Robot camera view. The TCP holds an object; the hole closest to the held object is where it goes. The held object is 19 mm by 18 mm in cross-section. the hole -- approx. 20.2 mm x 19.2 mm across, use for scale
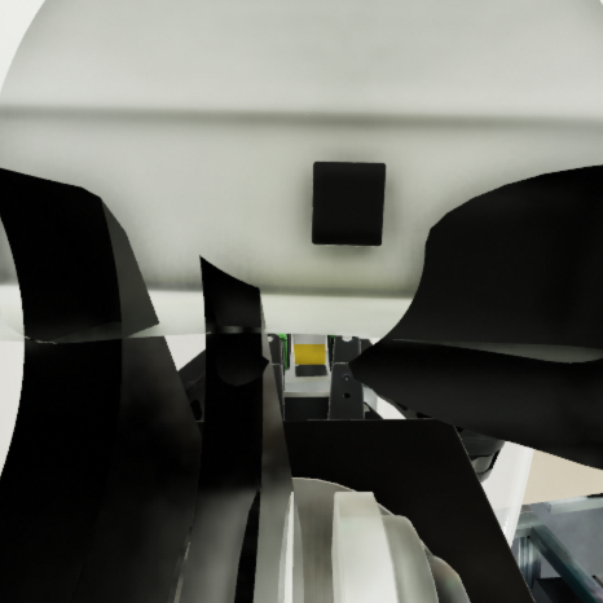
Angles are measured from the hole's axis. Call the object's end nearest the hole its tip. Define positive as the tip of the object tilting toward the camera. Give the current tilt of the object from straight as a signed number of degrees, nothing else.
5

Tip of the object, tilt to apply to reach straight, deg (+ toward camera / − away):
-5°

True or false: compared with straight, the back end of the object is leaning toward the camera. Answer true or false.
false

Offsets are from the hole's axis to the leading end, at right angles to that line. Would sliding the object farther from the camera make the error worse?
No
